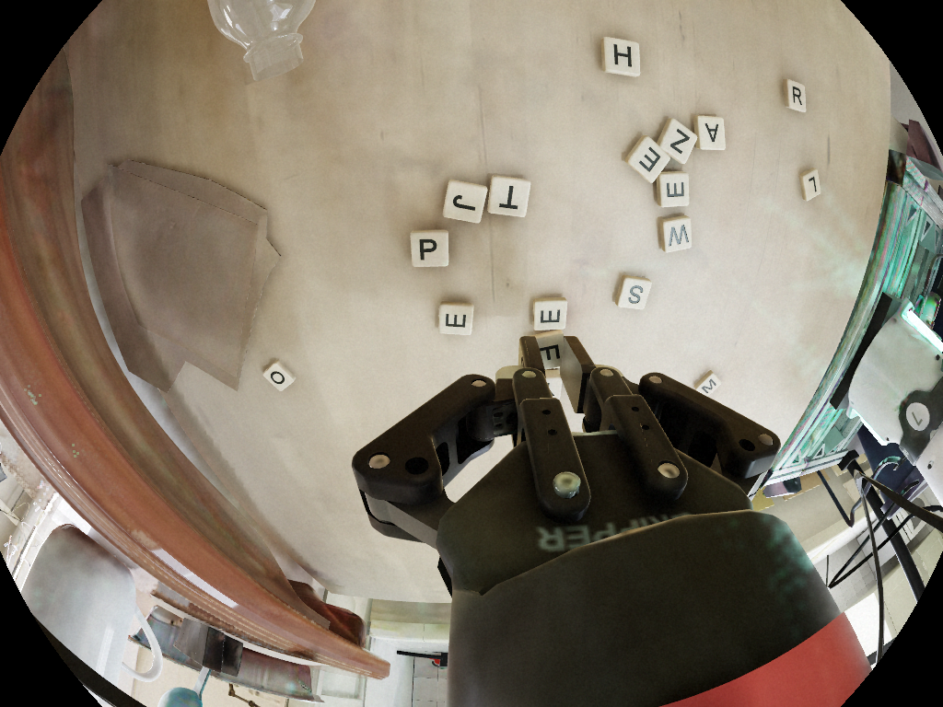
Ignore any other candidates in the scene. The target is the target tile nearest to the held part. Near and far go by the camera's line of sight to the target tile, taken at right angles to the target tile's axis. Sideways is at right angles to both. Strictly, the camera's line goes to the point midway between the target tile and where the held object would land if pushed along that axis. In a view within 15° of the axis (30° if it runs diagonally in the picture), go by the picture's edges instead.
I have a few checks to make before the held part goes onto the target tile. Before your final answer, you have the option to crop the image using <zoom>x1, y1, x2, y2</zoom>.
<zoom>490, 270, 600, 380</zoom>
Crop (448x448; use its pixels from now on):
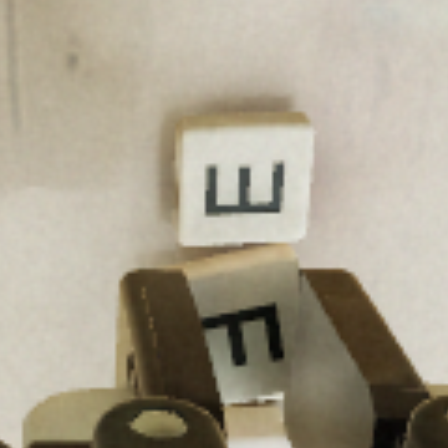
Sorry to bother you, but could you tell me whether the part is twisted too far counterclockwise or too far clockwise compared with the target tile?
Counterclockwise
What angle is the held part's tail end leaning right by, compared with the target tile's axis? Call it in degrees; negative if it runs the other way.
-0.6
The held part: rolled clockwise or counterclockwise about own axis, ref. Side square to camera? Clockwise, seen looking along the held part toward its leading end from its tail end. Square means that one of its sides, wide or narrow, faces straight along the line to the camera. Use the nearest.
clockwise
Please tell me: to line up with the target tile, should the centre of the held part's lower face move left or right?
right
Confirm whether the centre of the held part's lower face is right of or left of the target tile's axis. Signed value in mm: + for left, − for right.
8.4
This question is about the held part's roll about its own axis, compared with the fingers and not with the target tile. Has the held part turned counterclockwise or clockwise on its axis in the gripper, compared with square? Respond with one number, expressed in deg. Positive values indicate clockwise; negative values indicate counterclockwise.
-13.7
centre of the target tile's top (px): [246, 187]
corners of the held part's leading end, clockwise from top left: [136, 271], [292, 238], [311, 370], [163, 401]
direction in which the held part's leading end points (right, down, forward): [0.03, -0.51, 0.86]
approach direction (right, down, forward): [0.00, -0.56, 0.83]
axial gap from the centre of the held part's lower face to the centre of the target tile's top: 29.3 mm
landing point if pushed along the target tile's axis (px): [188, 205]
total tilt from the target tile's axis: 3.8 degrees
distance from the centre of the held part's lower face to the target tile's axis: 8.4 mm
